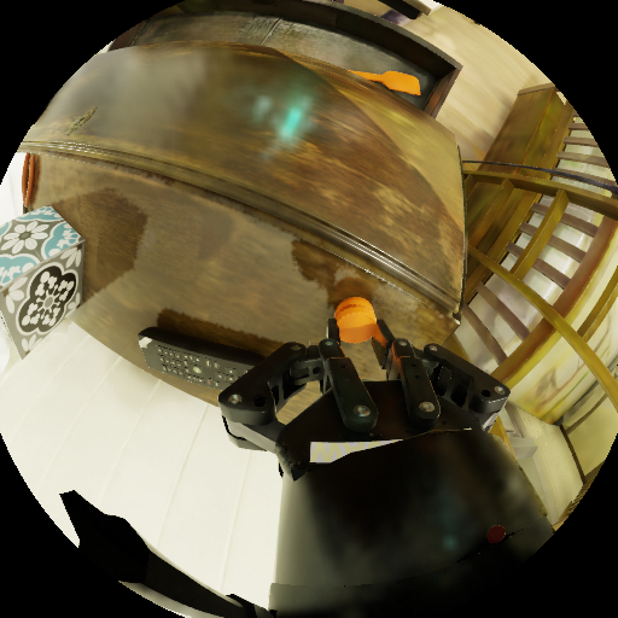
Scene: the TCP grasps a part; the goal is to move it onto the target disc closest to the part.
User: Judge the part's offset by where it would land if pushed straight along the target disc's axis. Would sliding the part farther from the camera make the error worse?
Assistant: No
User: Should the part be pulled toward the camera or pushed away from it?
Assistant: pushed
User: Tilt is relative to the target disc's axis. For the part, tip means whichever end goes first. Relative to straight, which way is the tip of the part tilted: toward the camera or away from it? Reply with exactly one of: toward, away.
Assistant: toward
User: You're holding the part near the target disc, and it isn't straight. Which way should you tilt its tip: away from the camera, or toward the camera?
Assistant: away
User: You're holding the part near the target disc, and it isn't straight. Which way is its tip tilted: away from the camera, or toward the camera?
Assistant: toward
